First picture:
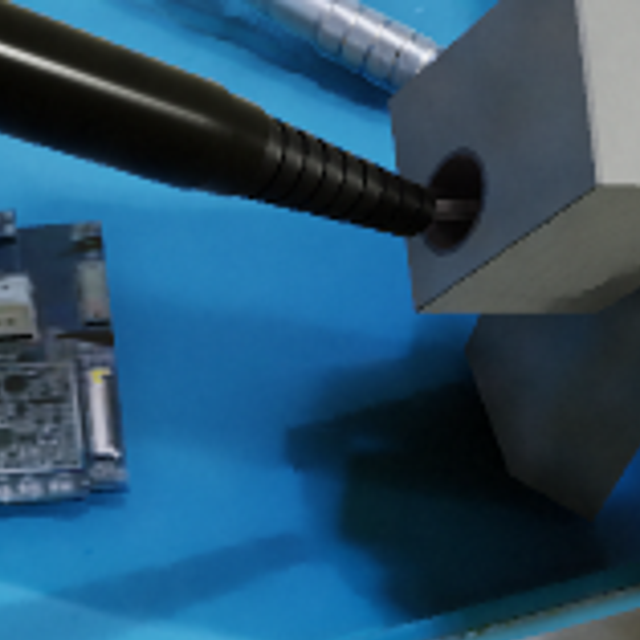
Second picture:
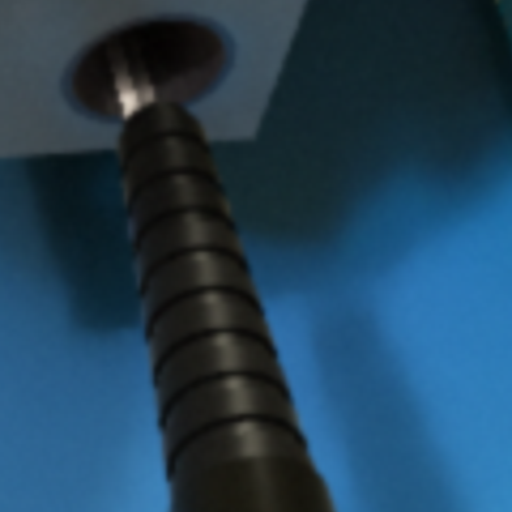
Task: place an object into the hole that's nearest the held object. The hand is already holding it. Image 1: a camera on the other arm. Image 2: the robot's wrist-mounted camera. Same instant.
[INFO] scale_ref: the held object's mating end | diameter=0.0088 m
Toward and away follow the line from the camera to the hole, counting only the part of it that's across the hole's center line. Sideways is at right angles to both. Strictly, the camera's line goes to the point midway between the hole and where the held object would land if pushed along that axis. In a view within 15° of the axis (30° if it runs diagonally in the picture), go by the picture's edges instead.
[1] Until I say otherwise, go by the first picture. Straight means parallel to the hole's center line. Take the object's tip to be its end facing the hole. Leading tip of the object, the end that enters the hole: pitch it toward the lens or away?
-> Toward the lens
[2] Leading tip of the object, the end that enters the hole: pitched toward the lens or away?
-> Away
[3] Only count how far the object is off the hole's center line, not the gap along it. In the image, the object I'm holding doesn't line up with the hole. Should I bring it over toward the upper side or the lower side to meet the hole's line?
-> upper
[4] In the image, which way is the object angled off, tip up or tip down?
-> Tip down
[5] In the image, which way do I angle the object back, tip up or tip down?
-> Tip up
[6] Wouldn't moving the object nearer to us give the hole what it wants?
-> Yes
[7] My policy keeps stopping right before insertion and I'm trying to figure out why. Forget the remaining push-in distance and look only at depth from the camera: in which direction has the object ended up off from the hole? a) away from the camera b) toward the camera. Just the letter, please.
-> a
